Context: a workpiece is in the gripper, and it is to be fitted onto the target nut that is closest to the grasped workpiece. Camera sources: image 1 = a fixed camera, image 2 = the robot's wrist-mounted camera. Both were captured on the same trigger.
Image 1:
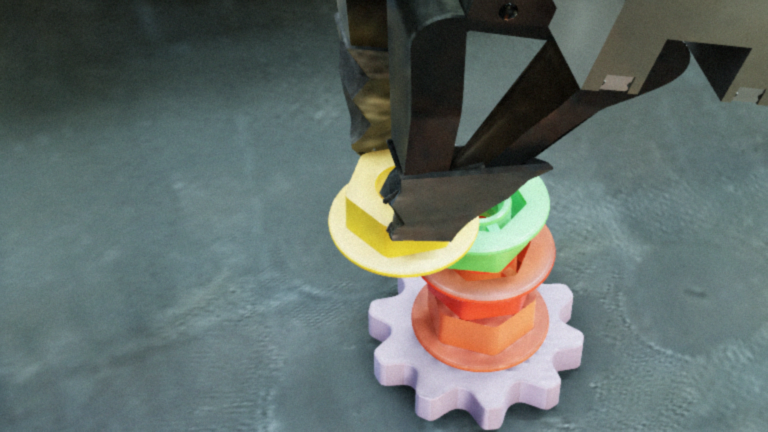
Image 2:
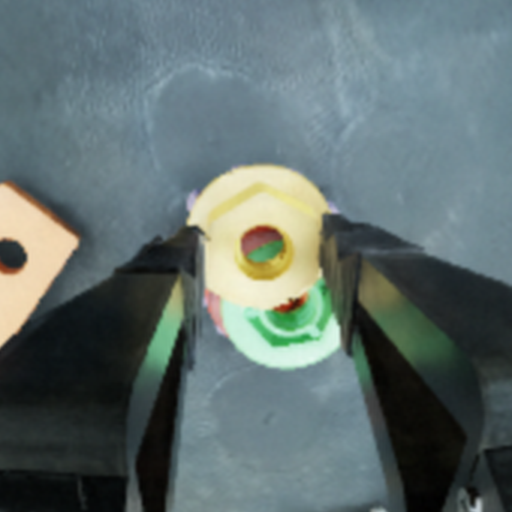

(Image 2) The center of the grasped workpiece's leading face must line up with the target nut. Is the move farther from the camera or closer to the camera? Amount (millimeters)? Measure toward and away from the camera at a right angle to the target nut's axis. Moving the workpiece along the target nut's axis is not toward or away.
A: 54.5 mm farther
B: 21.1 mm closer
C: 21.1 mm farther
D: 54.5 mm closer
C
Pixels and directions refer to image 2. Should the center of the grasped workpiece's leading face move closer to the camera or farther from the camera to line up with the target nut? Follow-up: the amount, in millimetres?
Farther, 21.1 mm
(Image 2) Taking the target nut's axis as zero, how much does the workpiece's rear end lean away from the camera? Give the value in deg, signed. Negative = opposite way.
0
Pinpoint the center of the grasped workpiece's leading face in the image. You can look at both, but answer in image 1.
(403, 223)
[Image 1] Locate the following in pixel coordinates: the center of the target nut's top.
(476, 197)
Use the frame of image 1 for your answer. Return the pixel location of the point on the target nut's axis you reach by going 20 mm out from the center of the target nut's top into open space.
(480, 135)
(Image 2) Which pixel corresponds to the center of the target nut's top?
(291, 307)
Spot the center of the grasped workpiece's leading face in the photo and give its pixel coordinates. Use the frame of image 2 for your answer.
(260, 236)
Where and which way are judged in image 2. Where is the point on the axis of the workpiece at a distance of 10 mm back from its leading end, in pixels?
(263, 249)
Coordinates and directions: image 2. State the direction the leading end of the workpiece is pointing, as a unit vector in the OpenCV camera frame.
[0.01, -0.19, 0.98]
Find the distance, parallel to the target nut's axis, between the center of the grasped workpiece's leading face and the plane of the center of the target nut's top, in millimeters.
3.9 mm
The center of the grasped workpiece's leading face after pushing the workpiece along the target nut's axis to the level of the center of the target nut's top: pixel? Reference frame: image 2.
(259, 232)
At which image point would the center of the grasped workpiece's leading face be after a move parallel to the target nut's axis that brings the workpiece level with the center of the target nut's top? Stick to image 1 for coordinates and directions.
(403, 235)
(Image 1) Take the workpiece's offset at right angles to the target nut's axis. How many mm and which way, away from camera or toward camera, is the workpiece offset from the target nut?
12.9 mm toward the camera.
